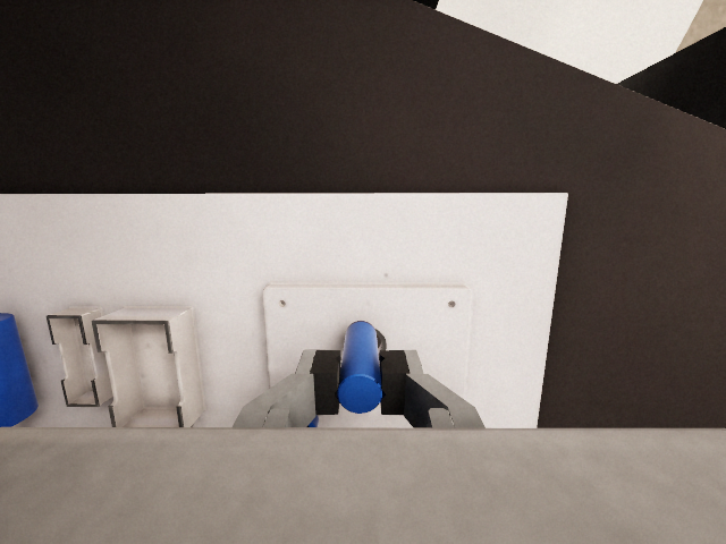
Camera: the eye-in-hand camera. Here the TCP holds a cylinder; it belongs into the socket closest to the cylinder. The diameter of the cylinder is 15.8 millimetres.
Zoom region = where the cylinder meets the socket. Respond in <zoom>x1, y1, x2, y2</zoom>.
<zoom>260, 290, 420, 450</zoom>
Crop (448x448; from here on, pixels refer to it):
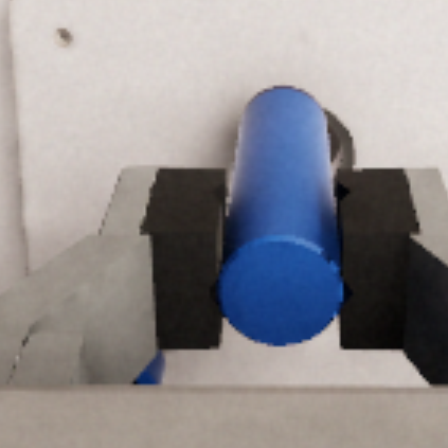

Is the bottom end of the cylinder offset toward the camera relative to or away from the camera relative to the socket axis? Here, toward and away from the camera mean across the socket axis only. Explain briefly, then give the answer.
Leading end at (283, 124), socket at (298, 155)
Gap along the axis ≈ 7.7 mm
Pushed straight in, it lands at (284, 108)
Its miss has a component of 46.5 px toward the camera
Scale that way ≈ 4.82 px/mm
Offset = 46.5 / 4.82 = 9.6 mm
Answer: toward

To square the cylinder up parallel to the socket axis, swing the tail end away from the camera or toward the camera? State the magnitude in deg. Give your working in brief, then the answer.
Leading end at (283, 124)
30 mm back along its center line: (281, 211)
If it were straight, that would be at (279, 207)
The difference has a component of 4.1 px away from the camera
At about 6.21 px/mm, that's 4.1 / 6.21 = 0.7 mm
Its tail end leans asin(0.7 / 30) = 1° that way, so its leading end points toward the camera
Answer: 1° toward
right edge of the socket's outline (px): (342, 156)
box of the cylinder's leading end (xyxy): [240, 84, 326, 163]
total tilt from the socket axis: 1°
